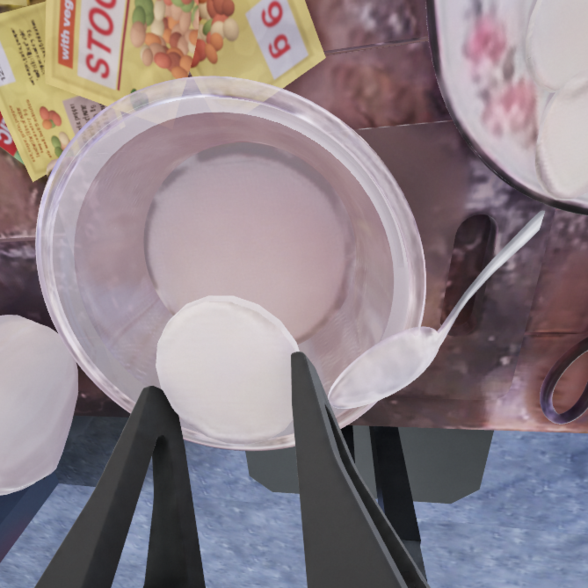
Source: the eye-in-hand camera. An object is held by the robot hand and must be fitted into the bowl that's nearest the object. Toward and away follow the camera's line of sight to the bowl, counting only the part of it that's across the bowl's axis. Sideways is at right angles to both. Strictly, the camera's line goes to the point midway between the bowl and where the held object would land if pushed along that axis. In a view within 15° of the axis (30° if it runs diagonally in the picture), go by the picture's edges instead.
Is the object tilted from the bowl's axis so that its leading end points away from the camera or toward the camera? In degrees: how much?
away, 1.4 degrees
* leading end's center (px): [231, 371]
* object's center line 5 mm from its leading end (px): [228, 380]

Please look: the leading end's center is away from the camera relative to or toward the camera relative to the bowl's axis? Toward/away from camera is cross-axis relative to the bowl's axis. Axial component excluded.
toward

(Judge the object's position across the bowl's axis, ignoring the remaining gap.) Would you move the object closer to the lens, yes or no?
No
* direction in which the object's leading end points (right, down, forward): [0.15, -0.47, 0.87]

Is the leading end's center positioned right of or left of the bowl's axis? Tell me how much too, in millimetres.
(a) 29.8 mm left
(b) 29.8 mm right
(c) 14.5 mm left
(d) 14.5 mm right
d

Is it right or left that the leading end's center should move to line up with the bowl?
left
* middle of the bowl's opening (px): [219, 307]
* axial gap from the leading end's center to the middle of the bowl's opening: 58.6 mm
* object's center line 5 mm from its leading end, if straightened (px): [228, 380]
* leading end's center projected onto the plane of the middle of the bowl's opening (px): [260, 297]
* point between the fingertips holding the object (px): [226, 375]
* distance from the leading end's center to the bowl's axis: 20.0 mm
